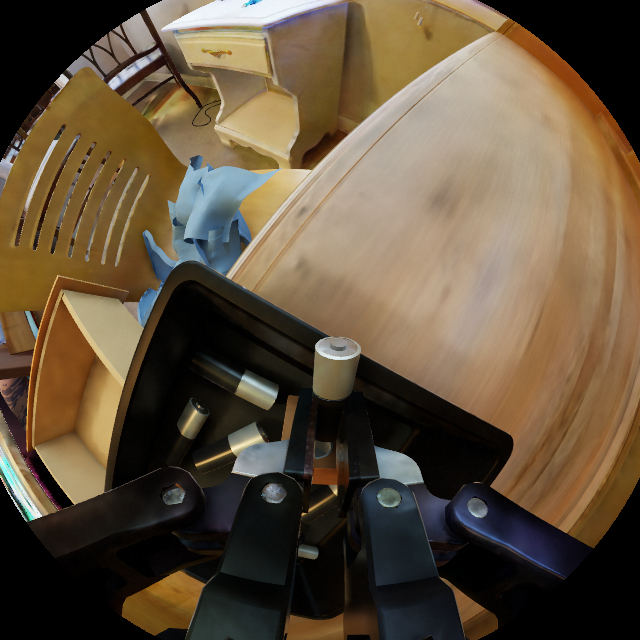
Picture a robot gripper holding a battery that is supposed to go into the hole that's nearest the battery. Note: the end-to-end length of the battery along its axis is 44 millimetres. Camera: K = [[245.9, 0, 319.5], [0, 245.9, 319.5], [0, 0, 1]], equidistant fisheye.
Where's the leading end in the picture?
(325, 432)
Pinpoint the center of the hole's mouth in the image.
(313, 445)
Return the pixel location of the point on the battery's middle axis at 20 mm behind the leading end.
(330, 401)
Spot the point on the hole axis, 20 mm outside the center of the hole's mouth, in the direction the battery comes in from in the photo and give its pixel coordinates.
(316, 418)
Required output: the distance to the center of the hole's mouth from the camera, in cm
10.2 cm
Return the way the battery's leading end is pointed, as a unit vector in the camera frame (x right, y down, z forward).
[-0.06, 0.84, 0.55]
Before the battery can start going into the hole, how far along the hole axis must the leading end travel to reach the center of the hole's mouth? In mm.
8.5 mm
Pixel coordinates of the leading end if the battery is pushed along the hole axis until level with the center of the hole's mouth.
(323, 443)
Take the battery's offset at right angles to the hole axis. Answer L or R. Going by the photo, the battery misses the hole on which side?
R
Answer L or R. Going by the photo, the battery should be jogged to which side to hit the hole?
L
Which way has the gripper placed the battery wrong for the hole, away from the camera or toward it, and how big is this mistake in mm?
Away from the camera, 1.8 mm.
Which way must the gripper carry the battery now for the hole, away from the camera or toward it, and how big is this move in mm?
Toward the camera, 1.8 mm.
